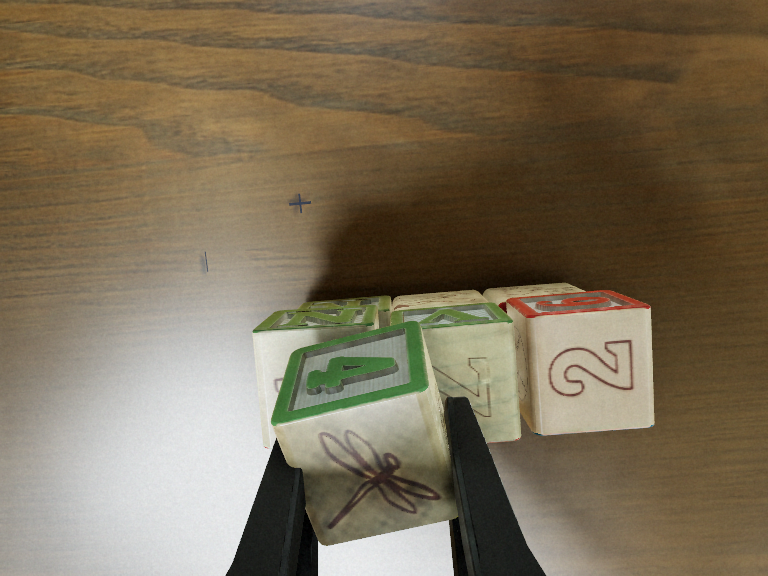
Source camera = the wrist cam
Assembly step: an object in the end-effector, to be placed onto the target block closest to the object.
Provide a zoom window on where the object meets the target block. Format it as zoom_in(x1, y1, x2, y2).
zoom_in(120, 136, 560, 576)
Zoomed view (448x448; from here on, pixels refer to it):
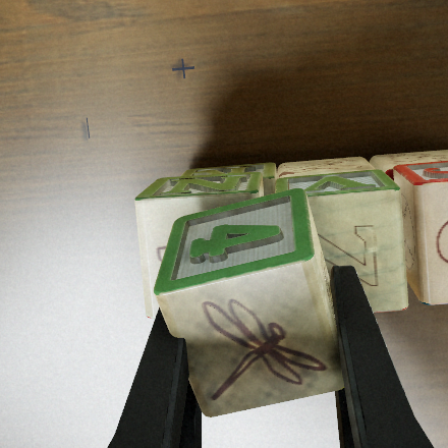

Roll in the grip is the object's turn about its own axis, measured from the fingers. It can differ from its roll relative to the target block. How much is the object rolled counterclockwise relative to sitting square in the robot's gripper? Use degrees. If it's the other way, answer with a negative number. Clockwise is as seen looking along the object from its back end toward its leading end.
12

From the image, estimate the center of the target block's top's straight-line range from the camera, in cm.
14.8 cm

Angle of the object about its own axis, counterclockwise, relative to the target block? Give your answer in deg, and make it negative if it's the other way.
11

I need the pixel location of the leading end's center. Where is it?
(256, 258)

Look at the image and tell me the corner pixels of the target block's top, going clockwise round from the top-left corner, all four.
(133, 198), (256, 190), (265, 314), (145, 320)

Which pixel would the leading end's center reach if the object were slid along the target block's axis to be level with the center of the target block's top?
(257, 251)

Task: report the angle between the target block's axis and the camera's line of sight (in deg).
19°

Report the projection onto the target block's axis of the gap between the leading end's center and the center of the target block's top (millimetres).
5.5 mm

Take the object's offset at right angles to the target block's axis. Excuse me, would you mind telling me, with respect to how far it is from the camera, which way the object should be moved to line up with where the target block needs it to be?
Farther from the camera

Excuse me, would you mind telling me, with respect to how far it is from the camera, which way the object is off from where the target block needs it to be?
Too near the camera

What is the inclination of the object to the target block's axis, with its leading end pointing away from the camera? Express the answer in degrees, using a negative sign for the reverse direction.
-13

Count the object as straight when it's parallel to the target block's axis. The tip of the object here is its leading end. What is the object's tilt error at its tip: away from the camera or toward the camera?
The tip is off by 13° toward the camera.

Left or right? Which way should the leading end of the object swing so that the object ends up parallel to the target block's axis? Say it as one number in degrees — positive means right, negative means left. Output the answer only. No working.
5

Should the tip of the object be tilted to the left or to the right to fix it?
The tip should be tilted to the right.

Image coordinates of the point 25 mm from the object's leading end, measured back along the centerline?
(254, 327)

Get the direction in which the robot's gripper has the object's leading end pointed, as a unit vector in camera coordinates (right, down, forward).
[0.00, -0.37, 0.93]

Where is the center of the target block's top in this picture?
(200, 256)

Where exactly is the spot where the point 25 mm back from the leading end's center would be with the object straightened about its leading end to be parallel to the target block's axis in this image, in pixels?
(251, 297)

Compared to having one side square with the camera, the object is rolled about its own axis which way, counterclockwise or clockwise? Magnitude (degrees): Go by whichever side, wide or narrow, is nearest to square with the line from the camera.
counterclockwise, 17°
